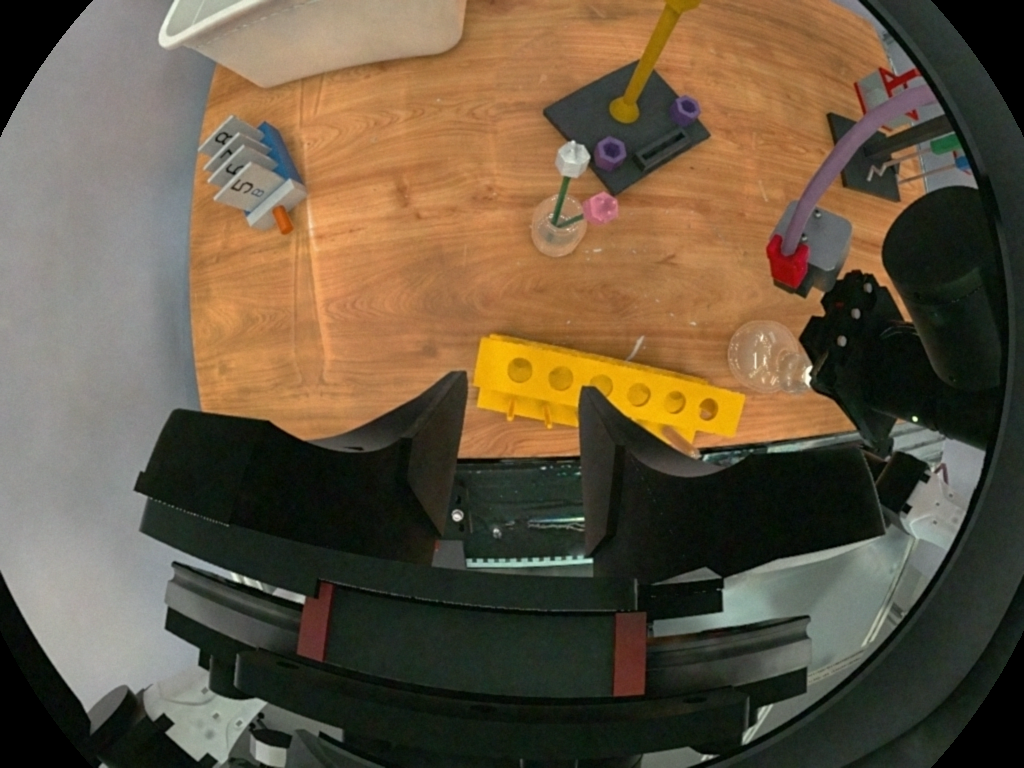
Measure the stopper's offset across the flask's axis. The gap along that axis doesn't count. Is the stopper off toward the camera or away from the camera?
toward the camera
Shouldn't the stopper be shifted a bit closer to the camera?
No
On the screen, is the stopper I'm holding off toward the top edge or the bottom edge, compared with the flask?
bottom
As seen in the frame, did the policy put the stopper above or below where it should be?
Below
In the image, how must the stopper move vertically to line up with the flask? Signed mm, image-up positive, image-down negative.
+9.7 mm
